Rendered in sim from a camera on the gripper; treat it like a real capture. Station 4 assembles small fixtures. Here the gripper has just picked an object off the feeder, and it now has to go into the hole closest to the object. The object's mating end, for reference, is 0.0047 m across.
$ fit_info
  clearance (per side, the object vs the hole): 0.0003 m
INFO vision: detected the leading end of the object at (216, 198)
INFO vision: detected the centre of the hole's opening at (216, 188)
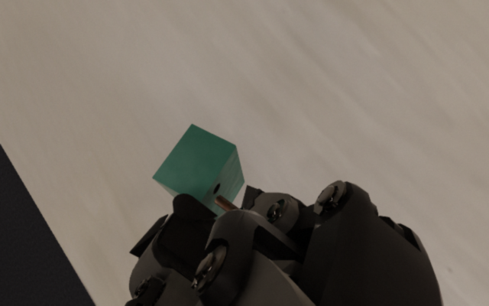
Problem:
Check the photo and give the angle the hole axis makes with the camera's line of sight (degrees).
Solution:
72
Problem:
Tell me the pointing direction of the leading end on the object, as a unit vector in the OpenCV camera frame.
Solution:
[-0.81, -0.53, 0.25]
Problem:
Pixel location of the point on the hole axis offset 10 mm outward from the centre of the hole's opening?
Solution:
(234, 198)
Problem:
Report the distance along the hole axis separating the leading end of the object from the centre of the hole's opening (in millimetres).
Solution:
2.7
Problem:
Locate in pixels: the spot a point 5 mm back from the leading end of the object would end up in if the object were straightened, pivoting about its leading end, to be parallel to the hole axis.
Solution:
(225, 203)
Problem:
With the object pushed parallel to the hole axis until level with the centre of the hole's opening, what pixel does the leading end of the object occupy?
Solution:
(212, 195)
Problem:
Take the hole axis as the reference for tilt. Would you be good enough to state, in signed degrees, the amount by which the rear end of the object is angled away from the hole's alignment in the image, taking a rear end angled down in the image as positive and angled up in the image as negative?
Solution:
+6°
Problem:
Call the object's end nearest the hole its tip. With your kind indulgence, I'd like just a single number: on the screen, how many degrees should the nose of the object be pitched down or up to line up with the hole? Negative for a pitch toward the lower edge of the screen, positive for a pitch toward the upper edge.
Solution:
-6°
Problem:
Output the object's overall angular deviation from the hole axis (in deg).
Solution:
7
